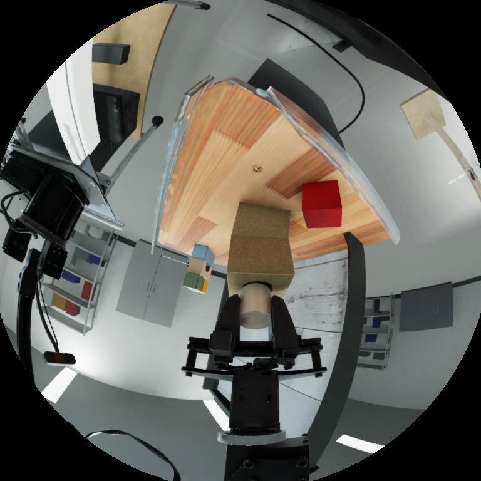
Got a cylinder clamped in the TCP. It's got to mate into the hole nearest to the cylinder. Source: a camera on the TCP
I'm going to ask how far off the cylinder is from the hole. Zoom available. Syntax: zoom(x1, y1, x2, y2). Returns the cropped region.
zoom(200, 260, 300, 360)
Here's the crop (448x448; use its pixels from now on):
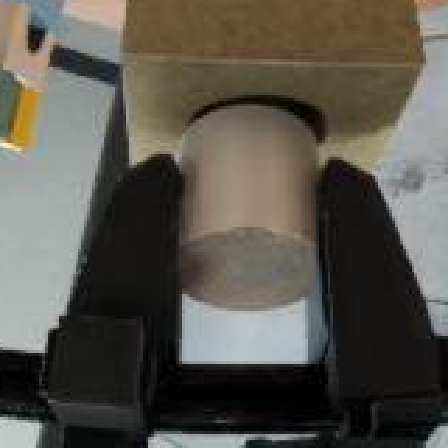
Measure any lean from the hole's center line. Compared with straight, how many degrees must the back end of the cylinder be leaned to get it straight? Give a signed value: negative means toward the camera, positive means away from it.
+15°
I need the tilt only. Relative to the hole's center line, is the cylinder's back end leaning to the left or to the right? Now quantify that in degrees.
1 degree right
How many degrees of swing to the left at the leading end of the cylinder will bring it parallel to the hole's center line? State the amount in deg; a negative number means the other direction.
-1
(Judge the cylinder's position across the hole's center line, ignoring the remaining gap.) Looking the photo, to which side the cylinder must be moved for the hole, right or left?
Right
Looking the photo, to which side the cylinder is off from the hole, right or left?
Left
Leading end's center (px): (248, 151)
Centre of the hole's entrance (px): (258, 131)
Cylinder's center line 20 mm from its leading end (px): (248, 229)
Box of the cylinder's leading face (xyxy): [178, 103, 317, 194]
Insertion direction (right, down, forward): [0.05, -0.72, 0.69]
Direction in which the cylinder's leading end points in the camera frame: [0.06, -0.51, 0.86]
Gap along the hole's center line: 3.7 mm
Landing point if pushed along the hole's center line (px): (248, 136)
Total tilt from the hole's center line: 15 degrees
